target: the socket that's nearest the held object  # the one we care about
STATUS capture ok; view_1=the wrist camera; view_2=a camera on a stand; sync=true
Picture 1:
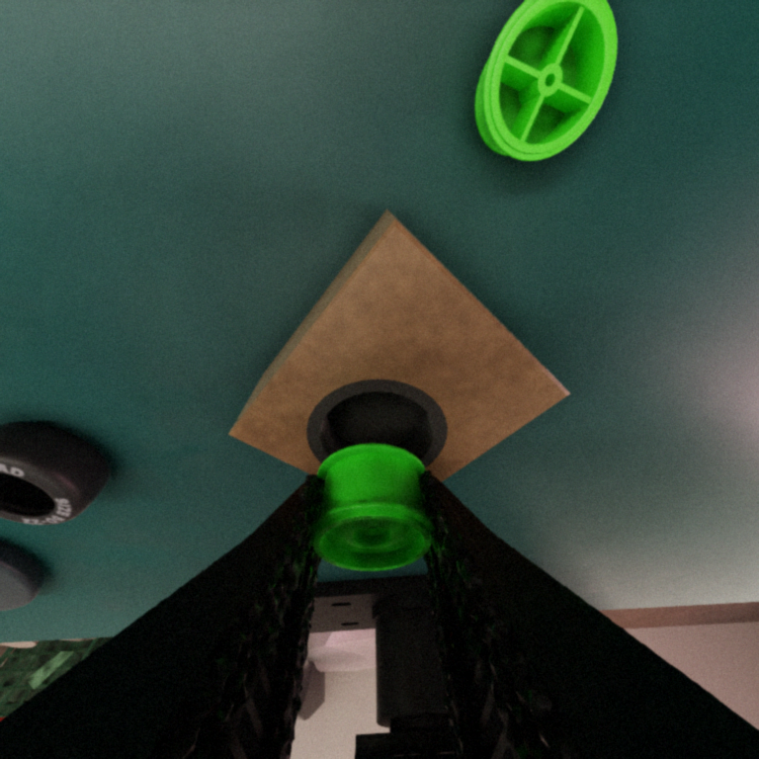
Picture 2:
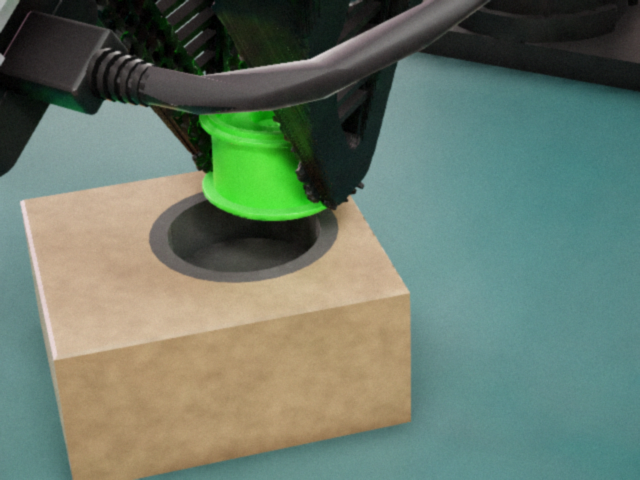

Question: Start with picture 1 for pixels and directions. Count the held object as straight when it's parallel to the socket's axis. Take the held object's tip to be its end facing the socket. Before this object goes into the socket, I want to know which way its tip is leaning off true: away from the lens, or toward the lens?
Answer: Toward the lens
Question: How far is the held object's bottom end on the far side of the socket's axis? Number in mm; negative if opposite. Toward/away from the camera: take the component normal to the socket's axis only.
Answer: 10.7
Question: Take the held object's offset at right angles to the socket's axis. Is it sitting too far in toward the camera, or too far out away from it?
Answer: Too far out away from it
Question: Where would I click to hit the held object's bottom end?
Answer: (372, 475)
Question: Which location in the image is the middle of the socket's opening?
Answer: (377, 437)
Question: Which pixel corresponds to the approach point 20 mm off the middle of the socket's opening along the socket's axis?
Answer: (378, 492)
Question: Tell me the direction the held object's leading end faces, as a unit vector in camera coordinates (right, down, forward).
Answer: [-0.02, -0.59, 0.80]
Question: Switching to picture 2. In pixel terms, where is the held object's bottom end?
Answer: (275, 190)
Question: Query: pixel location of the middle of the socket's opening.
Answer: (243, 230)
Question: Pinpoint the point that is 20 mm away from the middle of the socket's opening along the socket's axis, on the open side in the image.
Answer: (238, 155)
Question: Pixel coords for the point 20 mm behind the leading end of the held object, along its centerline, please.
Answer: (273, 113)
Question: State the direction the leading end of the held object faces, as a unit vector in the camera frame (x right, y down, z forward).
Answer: [0.01, 0.88, 0.48]
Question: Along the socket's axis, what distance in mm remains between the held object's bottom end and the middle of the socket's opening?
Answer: 6.1 mm
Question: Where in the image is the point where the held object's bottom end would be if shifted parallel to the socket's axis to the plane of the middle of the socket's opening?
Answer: (276, 212)
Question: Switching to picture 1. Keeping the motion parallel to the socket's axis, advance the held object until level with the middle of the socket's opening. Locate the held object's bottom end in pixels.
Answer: (371, 460)
